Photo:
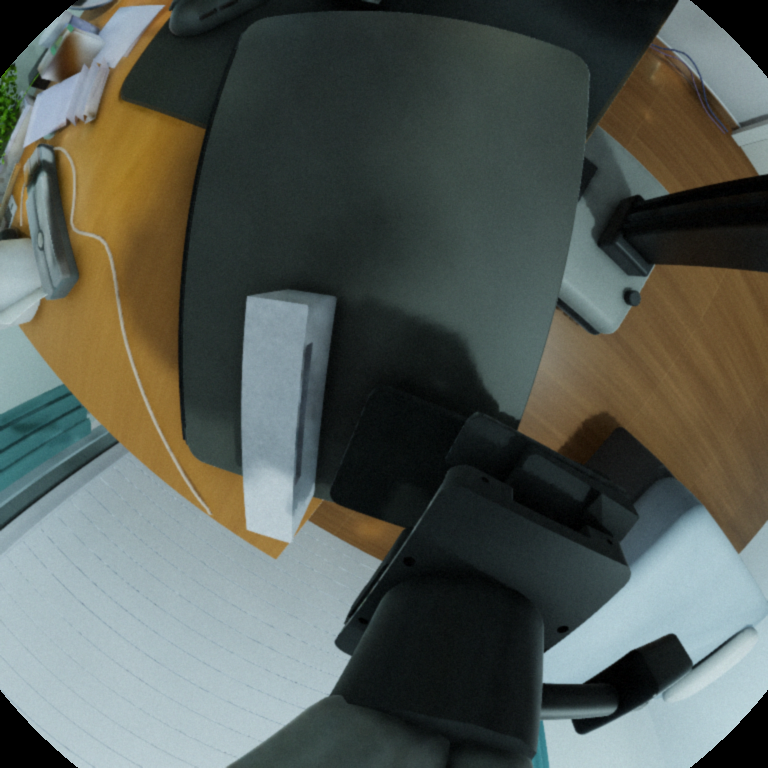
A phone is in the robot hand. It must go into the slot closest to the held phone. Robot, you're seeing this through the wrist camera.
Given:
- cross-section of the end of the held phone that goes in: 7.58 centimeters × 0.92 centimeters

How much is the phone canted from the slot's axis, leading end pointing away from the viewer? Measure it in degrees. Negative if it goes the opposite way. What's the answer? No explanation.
-8

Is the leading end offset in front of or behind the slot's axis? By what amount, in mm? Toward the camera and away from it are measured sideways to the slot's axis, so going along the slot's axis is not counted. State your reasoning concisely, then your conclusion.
Leading end at x=348, y=445, slot at x=302, y=419
Gap along the axis ≈ 23.5 mm
Pushed straight in, it lands at x=305, y=435
Its miss has a component of 6.8 px away from the viewer
Scale that way ≈ 0.48 px/mm
Offset = 6.8 / 0.48 = 14.2 mm
Answer: Behind, 14.2 mm

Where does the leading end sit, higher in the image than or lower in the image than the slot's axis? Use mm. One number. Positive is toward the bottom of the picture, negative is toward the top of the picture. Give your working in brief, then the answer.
Leading end at x=348, y=445, slot at x=302, y=419
Gap along the axis ≈ 23.5 mm
Pushed straight in, it lands at x=305, y=435
Its miss has a component of 14.9 px toward the bottom of the picture
Scale that way ≈ 1.95 px/mm
Offset = 14.9 / 1.95 = 7.6 mm
Answer: 7.6

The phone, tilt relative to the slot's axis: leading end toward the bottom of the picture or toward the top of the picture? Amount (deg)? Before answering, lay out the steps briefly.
Leading end at x=348, y=445
50 mm back along its center line: x=434, y=477
If it were straight, that would be at x=442, y=463
The difference has a component of 15.4 px toward the bottom of the picture
At about 1.86 px/mm, that's 15.4 / 1.86 = 8.3 mm
Its rear end leans asin(8.3 / 50) = 10° that way, so its leading end points toward the top of the picture
Answer: Up, 10°

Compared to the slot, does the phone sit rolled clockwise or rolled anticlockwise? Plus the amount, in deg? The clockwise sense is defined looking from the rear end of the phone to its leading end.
0°

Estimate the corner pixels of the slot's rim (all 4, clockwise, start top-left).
x=306, y=345, x=313, y=341, x=300, y=476, x=295, y=486

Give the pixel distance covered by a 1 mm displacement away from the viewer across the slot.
0.5

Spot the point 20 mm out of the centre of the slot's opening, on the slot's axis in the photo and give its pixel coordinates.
x=341, y=428

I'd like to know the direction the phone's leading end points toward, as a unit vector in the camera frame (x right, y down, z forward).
[-0.92, -0.38, -0.07]

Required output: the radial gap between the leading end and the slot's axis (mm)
16.1 mm
